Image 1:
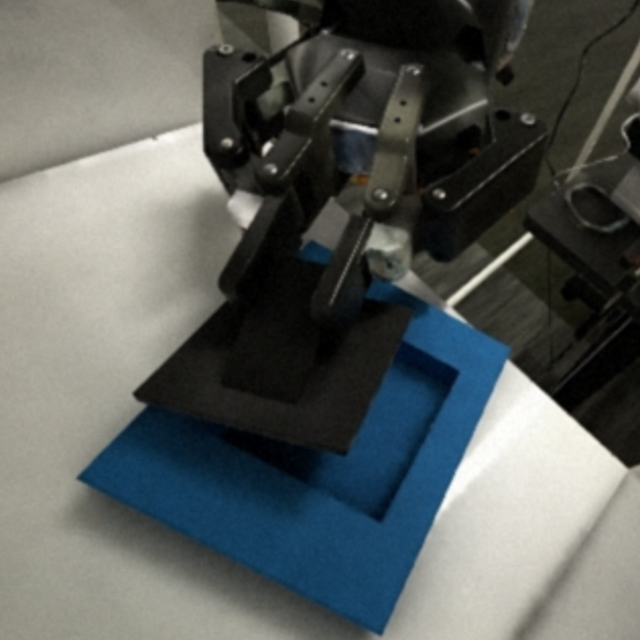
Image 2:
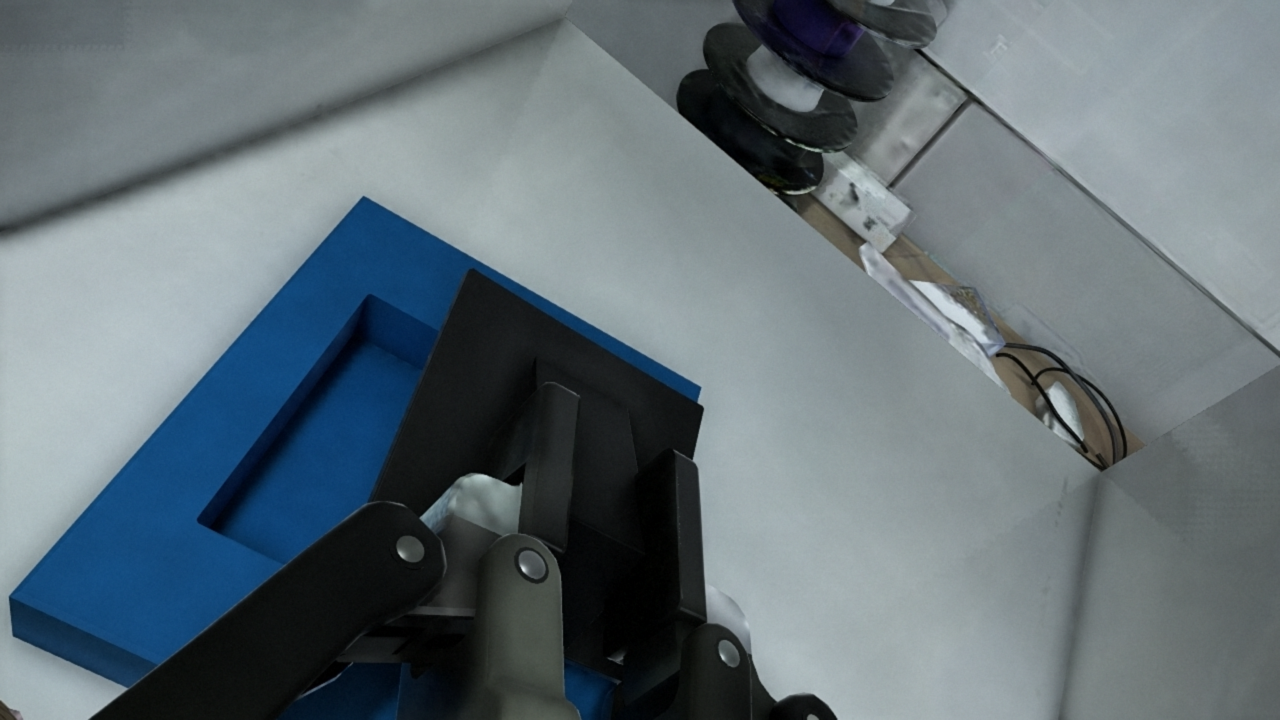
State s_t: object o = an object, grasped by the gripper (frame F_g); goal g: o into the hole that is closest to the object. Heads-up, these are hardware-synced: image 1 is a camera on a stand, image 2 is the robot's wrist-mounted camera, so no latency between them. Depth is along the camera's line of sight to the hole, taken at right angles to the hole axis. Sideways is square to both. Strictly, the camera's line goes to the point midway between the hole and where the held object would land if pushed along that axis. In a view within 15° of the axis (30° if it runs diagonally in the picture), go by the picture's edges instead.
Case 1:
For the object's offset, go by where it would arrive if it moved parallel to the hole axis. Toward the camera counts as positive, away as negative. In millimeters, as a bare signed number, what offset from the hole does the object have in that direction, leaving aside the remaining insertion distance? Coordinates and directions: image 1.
-10.6
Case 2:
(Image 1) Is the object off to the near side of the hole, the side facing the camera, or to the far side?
far
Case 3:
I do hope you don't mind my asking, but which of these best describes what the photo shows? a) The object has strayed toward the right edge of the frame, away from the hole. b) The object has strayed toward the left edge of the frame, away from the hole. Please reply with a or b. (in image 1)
b
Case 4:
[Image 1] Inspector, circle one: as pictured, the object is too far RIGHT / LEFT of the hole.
Left
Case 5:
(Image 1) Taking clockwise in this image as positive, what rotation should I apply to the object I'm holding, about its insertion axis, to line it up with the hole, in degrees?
+8.6°
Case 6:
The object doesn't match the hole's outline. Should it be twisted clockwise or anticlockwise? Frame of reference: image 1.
clockwise
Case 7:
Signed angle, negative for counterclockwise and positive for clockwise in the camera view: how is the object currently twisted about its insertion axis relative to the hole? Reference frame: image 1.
-8.6°
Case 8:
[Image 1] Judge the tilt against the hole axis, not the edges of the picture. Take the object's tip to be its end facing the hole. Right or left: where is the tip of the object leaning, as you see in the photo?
right
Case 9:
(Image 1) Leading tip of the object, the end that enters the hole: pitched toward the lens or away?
Toward the lens
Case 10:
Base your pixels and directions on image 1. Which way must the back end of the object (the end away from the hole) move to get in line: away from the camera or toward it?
Toward it
